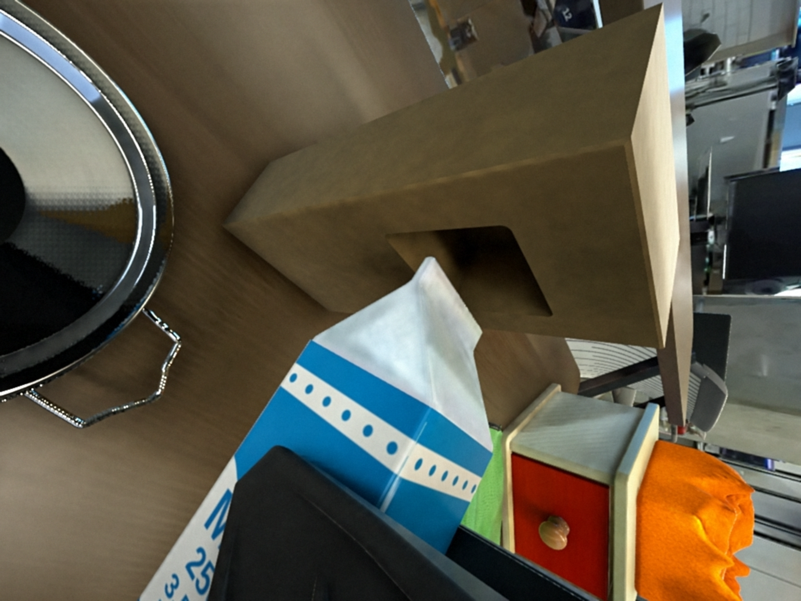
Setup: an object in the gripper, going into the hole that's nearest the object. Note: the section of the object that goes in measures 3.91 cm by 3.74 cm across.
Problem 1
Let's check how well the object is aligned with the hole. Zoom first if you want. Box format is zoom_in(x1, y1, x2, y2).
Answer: zoom_in(200, 100, 660, 560)
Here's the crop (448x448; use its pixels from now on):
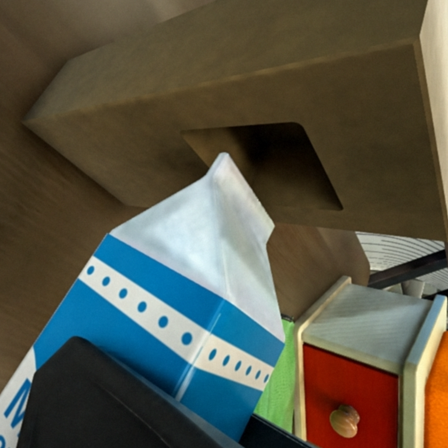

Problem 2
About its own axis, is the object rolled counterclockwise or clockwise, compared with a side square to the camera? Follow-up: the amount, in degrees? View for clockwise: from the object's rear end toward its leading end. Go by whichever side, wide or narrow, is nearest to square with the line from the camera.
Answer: counterclockwise, 33 deg

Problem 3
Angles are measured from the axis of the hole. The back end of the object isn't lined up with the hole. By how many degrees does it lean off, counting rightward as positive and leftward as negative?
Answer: -7°

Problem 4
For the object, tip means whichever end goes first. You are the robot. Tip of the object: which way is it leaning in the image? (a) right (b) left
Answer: a

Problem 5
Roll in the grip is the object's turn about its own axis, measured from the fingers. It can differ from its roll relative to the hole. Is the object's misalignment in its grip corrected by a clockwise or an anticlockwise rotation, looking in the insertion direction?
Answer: Anticlockwise

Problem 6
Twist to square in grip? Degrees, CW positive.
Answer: -7°

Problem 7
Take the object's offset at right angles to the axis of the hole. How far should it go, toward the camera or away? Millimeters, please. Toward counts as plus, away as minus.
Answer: -4.0 mm

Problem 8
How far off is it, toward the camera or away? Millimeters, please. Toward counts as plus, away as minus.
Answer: +4.0 mm

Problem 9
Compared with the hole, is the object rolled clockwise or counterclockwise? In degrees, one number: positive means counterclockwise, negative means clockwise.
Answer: -7

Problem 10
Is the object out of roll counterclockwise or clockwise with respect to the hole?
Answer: clockwise

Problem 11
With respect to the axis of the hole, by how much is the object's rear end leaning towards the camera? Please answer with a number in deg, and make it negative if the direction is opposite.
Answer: -7

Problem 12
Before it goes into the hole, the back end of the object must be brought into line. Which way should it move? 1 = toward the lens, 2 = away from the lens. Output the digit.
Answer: 1

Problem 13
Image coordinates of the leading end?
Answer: (252, 191)

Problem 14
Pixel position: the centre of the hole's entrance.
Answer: (261, 171)

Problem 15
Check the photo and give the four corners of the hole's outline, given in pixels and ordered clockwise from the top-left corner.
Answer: (177, 131), (298, 118), (346, 211), (239, 202)

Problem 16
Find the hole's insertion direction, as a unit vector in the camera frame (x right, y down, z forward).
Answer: [0.40, -0.84, 0.38]

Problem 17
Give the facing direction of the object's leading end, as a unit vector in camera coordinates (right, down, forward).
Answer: [0.50, -0.83, 0.25]

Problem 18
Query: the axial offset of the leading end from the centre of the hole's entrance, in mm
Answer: 9.4 mm

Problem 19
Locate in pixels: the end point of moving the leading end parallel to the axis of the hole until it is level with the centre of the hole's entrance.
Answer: (263, 164)
